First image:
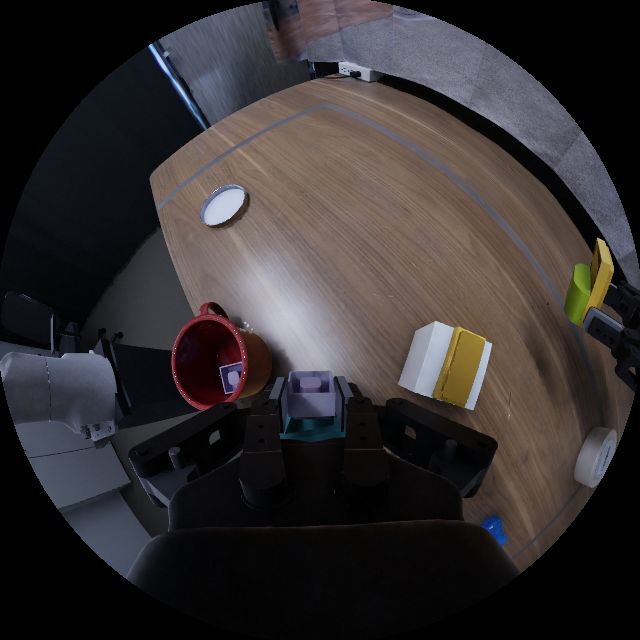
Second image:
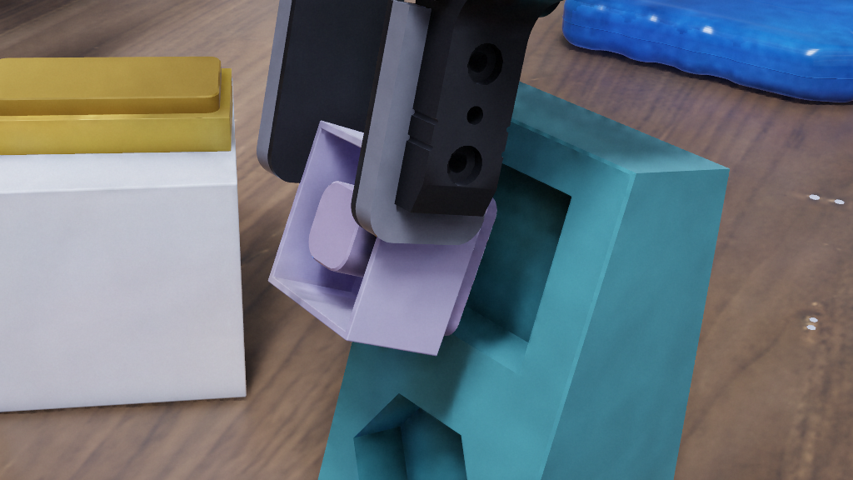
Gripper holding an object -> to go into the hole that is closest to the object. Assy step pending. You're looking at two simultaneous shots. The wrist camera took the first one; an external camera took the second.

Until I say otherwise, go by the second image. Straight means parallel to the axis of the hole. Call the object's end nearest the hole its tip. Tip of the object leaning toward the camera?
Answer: Yes
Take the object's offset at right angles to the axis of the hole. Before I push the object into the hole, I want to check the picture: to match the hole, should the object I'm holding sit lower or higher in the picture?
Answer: lower
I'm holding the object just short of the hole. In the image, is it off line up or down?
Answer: up
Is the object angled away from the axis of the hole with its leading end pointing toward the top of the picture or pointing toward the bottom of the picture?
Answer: Down
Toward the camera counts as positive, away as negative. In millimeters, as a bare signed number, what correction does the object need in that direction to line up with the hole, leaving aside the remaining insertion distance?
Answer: 2.4
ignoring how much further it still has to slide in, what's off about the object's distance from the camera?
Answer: it's too far
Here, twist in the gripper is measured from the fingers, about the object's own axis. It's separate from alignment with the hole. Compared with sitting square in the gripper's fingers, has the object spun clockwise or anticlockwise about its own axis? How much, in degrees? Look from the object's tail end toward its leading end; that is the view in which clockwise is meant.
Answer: 0°
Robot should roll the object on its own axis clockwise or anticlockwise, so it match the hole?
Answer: clockwise
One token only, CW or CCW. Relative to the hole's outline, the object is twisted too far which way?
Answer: CCW
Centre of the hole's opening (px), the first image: (311, 417)
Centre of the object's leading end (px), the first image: (311, 408)
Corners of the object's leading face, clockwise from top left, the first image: (294, 398), (327, 397), (331, 418), (292, 419)
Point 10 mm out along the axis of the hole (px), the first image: (307, 406)
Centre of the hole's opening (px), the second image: (474, 249)
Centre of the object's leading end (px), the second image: (439, 249)
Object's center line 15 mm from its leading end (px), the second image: (373, 234)
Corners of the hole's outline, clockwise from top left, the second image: (431, 129), (571, 196), (518, 374), (389, 295)
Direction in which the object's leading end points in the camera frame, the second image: [0.79, 0.19, 0.58]
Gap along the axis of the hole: 7.3 mm
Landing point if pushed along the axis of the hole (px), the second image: (464, 247)
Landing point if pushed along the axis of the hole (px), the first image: (314, 416)
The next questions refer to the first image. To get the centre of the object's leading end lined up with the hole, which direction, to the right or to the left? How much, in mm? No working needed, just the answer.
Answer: 2.4 mm left
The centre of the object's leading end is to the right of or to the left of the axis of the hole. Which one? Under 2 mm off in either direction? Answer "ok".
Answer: Right
